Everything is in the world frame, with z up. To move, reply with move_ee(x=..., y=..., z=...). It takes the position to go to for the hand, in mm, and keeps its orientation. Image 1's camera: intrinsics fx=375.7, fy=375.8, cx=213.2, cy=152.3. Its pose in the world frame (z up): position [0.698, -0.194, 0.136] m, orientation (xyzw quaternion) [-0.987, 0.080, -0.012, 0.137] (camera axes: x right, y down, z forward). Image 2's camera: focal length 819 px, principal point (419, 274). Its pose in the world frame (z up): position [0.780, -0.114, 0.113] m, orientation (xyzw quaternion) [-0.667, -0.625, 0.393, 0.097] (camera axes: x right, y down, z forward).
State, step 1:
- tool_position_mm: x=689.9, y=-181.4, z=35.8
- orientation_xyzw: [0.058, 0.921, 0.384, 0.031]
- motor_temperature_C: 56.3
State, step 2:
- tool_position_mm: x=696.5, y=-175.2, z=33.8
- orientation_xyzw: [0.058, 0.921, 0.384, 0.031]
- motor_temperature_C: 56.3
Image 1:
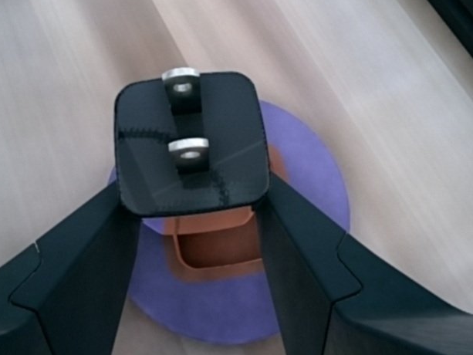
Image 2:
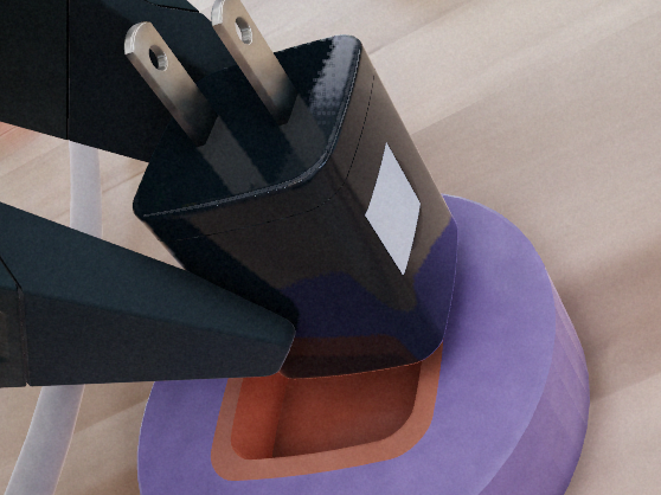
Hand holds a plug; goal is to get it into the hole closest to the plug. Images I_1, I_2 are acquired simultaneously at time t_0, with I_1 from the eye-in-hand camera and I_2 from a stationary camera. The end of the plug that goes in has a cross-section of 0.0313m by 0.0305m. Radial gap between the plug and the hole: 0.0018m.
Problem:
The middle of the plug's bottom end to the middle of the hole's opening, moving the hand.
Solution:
move_ee(x=703.9, y=-183.9, z=28.9)
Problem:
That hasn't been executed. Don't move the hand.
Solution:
move_ee(x=696.5, y=-175.2, z=33.8)
